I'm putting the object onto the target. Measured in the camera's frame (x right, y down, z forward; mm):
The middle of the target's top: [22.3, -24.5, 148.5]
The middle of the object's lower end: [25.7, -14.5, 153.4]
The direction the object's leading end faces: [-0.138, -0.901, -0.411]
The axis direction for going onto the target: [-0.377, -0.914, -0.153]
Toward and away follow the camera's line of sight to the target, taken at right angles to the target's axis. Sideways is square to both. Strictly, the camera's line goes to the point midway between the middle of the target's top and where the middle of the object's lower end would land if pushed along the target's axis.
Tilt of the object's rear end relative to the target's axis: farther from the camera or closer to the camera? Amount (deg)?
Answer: 13° farther
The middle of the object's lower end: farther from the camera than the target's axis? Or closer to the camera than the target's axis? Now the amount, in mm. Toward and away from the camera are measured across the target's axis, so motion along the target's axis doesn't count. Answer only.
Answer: 2.9 mm farther
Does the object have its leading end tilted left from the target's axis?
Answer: No
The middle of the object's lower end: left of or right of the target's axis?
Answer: Left
